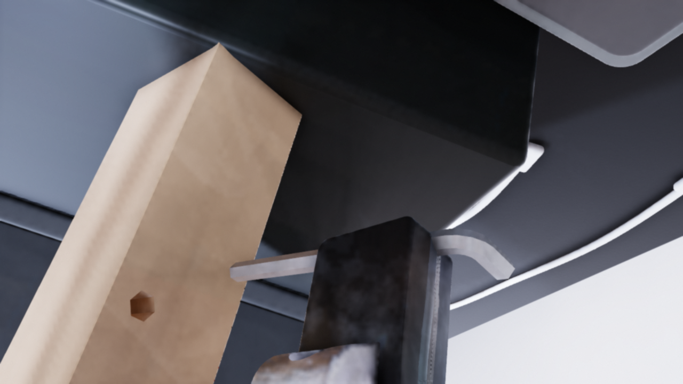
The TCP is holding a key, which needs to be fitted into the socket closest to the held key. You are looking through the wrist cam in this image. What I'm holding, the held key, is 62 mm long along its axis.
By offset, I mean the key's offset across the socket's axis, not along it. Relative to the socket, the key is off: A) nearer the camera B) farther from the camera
B
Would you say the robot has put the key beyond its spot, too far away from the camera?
Yes
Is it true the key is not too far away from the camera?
No
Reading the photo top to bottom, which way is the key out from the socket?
Toward the top
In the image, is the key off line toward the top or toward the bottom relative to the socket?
Toward the top
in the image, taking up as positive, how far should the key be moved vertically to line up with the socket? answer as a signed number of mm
-5.0 mm
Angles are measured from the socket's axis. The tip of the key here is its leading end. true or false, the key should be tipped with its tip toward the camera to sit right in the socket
false
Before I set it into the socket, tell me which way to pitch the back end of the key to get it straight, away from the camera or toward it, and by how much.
Toward the camera by 3.0°
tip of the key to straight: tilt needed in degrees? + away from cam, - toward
+3.0°
